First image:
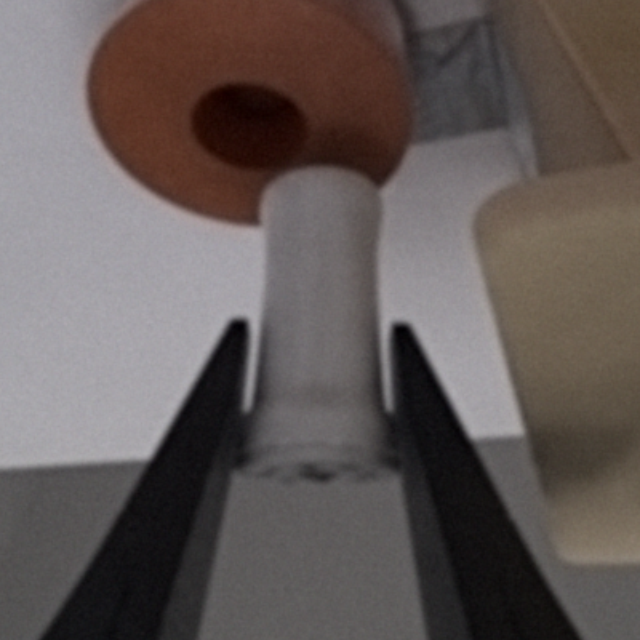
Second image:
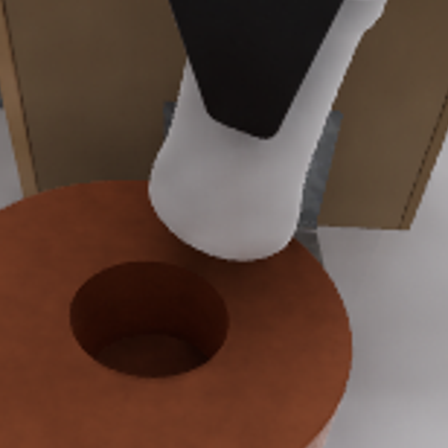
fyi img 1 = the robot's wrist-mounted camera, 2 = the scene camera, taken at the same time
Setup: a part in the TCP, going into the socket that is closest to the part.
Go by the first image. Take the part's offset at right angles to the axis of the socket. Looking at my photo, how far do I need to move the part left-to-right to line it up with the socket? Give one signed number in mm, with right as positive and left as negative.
-21 mm

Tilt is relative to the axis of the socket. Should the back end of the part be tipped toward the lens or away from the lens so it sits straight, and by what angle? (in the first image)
Toward the lens, 8.3°

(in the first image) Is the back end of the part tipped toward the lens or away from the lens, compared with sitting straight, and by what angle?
Away from the lens, 8.3°

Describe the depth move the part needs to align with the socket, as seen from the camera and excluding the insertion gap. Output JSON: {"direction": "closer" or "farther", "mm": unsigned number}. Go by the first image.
{"direction": "closer", "mm": 6}

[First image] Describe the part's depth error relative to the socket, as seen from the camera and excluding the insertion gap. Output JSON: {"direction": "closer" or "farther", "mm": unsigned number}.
{"direction": "farther", "mm": 6}

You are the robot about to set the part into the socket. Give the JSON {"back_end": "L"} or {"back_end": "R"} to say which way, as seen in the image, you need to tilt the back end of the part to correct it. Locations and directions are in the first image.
{"back_end": "L"}
